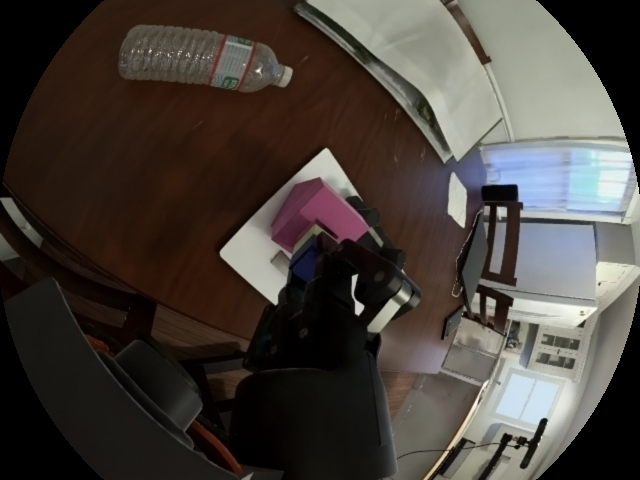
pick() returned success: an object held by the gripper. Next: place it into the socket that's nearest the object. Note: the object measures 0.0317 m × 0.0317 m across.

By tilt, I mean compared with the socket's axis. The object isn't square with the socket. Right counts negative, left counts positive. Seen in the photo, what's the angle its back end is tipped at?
10°
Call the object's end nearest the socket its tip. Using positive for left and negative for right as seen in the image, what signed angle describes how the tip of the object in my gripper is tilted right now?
-10°
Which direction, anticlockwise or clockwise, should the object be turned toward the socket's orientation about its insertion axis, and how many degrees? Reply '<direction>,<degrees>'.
clockwise,4
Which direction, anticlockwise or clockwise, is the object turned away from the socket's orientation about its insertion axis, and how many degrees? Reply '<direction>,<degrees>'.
anticlockwise,4
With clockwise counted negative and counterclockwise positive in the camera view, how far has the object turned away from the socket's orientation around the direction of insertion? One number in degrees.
+4°
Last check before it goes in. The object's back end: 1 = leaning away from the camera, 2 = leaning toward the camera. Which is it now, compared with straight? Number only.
2
